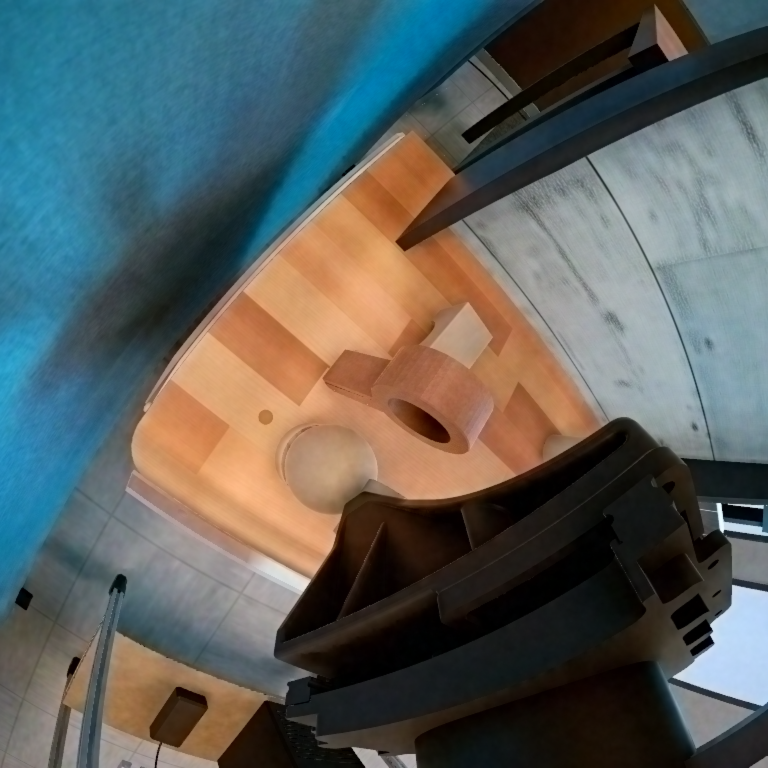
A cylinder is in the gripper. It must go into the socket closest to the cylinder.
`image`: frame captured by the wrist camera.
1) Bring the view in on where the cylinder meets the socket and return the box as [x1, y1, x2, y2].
[350, 370, 530, 550]
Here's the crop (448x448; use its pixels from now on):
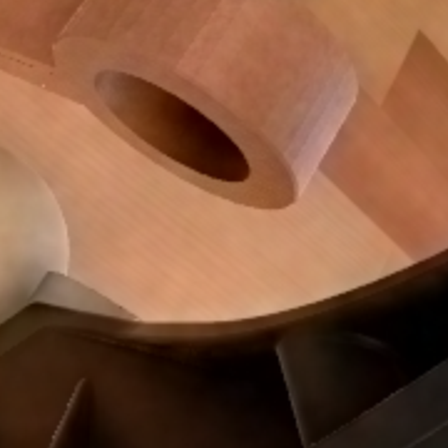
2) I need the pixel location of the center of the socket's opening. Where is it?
x=170, y=128
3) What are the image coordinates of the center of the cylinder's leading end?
x=115, y=315
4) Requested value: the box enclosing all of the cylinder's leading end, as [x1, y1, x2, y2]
[48, 269, 185, 360]
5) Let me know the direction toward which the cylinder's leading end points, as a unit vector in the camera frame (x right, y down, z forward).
[0.55, -0.76, 0.35]
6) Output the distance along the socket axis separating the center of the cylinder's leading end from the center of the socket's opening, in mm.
32.2 mm
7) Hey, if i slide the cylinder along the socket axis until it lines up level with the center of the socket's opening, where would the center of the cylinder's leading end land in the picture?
x=212, y=169
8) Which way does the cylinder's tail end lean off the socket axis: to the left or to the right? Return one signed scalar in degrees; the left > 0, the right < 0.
0
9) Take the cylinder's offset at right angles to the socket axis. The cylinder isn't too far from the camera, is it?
Yes, it is.
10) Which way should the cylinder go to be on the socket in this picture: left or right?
left
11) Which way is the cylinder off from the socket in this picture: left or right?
right
